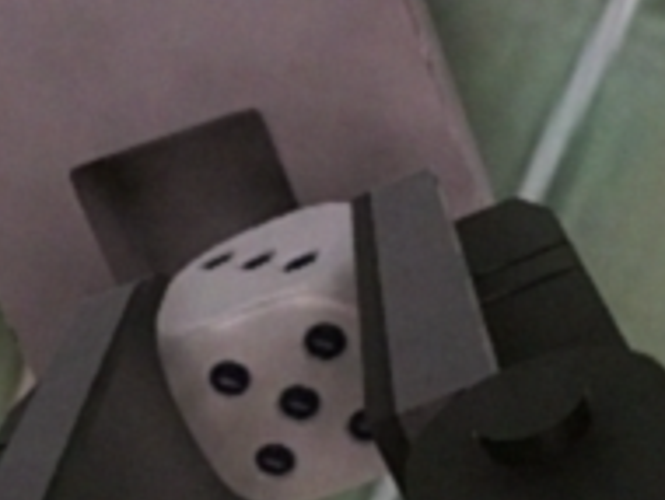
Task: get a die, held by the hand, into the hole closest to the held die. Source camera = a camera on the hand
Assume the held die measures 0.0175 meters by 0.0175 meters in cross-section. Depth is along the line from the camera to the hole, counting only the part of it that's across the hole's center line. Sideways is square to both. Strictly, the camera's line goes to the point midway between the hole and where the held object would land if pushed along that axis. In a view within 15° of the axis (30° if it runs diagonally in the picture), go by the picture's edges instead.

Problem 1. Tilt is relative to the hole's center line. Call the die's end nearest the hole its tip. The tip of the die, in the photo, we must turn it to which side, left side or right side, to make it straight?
right
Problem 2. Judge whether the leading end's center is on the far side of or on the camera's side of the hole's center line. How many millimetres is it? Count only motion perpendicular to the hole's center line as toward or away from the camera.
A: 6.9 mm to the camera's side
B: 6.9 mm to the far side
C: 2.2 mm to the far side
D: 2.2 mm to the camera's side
A
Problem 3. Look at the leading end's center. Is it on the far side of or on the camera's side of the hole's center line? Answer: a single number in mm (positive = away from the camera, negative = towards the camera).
-6.9
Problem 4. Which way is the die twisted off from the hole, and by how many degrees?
Counterclockwise, 4.0°
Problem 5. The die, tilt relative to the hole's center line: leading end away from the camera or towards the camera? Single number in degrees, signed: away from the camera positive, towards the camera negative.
+3.5
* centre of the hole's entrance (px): [199, 235]
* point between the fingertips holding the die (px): [304, 374]
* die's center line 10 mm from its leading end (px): [302, 358]
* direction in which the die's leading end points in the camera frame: [0.01, -0.23, 0.97]
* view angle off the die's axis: 24.6°
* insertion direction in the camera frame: [0.11, -0.25, 0.96]
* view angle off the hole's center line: 25.7°
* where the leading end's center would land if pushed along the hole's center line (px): [330, 227]
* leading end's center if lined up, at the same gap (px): [154, 311]
